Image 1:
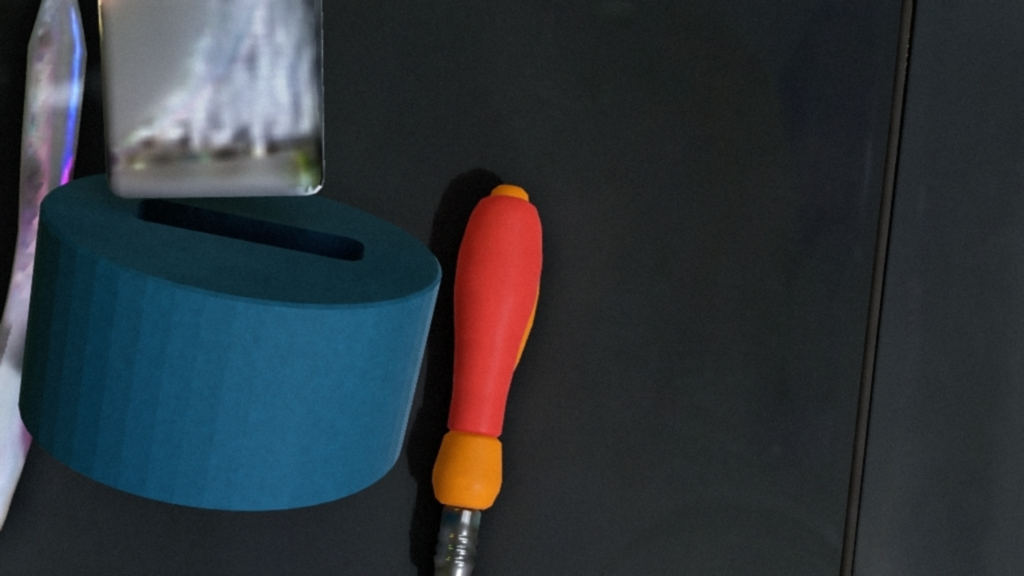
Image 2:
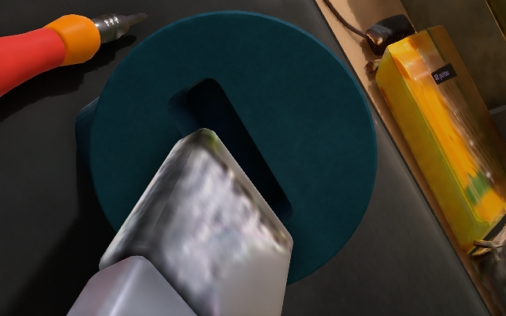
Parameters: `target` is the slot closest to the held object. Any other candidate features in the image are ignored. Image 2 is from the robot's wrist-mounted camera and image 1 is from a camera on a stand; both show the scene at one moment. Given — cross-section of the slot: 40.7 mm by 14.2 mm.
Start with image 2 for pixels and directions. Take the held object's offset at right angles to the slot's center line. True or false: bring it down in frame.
False
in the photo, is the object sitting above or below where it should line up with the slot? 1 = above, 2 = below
2
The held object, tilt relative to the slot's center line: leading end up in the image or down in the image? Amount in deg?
18° up
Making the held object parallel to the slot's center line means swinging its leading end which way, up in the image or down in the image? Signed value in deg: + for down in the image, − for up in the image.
18
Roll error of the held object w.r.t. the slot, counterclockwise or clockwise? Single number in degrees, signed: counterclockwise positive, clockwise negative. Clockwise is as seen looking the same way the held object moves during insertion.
1
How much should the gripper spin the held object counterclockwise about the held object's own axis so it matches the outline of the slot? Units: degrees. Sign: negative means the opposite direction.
-1
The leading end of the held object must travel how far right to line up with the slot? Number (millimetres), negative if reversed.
-2
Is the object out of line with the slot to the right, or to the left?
right
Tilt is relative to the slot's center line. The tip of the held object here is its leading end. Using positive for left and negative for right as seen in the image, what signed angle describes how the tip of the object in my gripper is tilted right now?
-6°
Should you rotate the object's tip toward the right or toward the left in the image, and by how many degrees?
Toward the left, 6°
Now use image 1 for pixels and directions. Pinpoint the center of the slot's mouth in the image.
x=252, y=229
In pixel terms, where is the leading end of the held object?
x=218, y=197
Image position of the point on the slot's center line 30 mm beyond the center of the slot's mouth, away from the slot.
x=280, y=65
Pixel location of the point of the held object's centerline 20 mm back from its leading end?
x=214, y=84
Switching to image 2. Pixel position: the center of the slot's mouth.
x=230, y=159
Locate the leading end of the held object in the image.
x=238, y=191
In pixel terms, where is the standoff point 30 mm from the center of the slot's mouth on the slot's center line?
x=214, y=189
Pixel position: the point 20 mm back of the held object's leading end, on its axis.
x=220, y=242
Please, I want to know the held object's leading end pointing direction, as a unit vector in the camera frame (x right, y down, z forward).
[0.17, -0.48, 0.86]
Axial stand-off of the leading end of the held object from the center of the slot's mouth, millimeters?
4 mm
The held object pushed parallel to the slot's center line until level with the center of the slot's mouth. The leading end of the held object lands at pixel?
x=240, y=186
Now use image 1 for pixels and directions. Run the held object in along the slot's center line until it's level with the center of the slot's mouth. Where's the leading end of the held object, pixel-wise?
x=214, y=219
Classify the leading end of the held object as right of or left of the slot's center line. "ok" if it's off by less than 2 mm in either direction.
Left
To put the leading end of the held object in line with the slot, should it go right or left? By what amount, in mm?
7 mm right
